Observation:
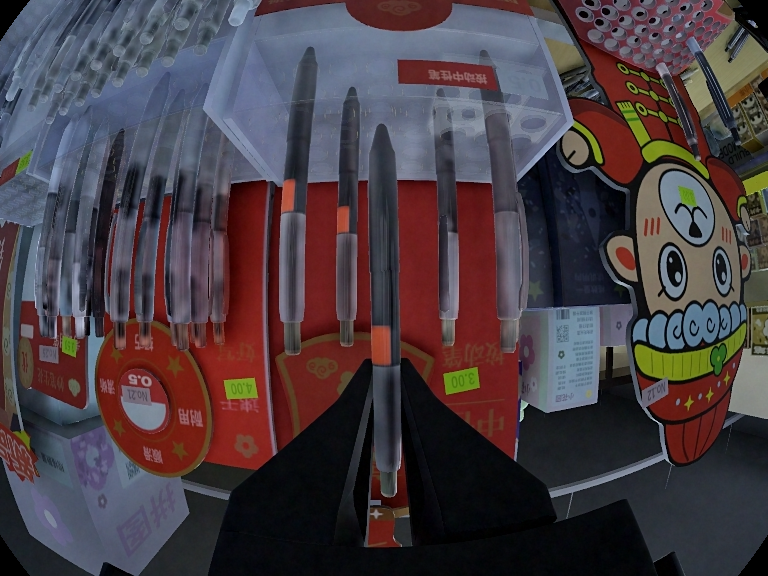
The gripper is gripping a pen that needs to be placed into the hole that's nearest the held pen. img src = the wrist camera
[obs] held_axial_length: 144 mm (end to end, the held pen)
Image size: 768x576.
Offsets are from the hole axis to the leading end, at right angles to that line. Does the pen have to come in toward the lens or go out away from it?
out
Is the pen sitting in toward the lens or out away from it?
in
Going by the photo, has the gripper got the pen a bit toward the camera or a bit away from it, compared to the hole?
A bit toward the camera, 5.5 mm.
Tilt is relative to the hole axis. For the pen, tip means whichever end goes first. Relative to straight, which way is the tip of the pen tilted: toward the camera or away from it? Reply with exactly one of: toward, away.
toward
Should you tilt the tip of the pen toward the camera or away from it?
away
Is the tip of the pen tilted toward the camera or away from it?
toward
